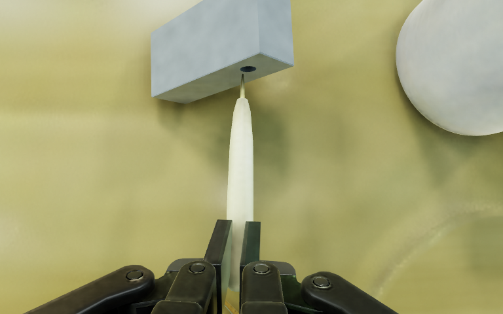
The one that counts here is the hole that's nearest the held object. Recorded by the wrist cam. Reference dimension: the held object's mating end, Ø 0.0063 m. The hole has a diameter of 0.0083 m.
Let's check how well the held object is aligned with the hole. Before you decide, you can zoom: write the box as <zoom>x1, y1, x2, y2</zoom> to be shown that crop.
<zoom>190, 40, 290, 140</zoom>
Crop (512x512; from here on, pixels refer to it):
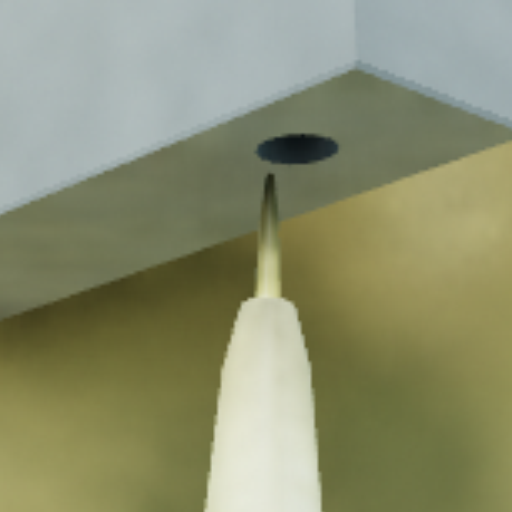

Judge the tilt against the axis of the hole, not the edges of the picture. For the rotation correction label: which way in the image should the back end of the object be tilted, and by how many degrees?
Right, 3.2°

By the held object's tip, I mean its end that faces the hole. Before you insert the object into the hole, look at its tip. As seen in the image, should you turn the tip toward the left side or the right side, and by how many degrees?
The left side, 3.2 degrees

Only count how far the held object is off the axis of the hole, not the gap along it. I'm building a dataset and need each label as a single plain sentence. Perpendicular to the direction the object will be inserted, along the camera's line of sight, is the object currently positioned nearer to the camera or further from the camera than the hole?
It is positioned further from the camera.

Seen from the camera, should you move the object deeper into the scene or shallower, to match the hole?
Shallower

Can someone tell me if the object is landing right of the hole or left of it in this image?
It's landing left of it.

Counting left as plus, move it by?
-2.8 mm

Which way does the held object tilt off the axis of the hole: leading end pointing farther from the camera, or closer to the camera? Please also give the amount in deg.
farther, 10.1 degrees

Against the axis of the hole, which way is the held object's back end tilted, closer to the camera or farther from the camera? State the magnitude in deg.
closer, 10.1 degrees

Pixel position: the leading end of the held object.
(270, 175)

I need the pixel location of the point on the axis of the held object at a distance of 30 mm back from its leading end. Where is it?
(264, 456)

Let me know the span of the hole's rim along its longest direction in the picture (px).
83 px

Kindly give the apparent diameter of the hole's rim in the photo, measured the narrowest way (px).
30 px

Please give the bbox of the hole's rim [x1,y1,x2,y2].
[255, 134, 338, 164]

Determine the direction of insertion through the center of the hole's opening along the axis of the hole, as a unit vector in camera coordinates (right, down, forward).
[-0.04, -0.99, 0.12]

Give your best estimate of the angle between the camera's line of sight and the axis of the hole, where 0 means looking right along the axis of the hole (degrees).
69.8 degrees

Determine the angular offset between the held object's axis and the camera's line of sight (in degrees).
60.4 degrees

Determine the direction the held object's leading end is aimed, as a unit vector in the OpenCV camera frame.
[0.01, -0.96, 0.30]

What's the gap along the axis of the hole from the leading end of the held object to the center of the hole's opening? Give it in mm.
1.3 mm

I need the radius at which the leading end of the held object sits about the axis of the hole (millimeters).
4.5 mm
